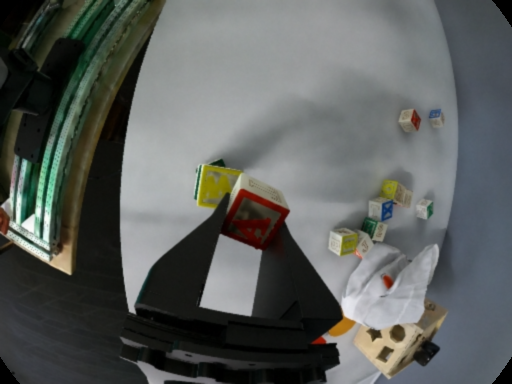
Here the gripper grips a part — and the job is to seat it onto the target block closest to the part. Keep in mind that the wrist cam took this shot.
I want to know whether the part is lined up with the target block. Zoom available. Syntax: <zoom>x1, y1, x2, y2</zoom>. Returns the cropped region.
<zoom>180, 130, 340, 290</zoom>
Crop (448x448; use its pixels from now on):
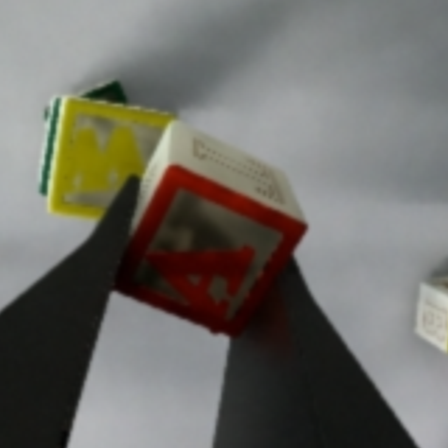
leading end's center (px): (201, 197)
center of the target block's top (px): (113, 164)
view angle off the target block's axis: 10°
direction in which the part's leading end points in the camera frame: [-0.05, -0.36, 0.93]
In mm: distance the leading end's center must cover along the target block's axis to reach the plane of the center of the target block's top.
Unclear from nearly end-on: roughly 0 to 16 mm. A side view would help.
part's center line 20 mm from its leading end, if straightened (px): (226, 215)
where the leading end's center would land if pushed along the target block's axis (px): (188, 188)
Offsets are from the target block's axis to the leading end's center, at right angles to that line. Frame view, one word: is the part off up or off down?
down
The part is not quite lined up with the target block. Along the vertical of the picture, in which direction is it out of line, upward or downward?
Downward
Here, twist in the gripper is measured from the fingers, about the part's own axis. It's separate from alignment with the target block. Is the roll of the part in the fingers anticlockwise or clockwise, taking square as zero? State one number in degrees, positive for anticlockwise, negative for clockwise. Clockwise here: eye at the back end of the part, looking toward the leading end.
-9
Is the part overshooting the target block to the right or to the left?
right
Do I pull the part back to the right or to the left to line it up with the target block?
left
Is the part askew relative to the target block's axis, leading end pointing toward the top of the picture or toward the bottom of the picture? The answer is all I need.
up
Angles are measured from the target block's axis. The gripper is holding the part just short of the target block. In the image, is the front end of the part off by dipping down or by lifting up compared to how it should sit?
up
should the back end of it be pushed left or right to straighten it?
right
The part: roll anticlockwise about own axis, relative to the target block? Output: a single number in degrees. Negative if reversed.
-14
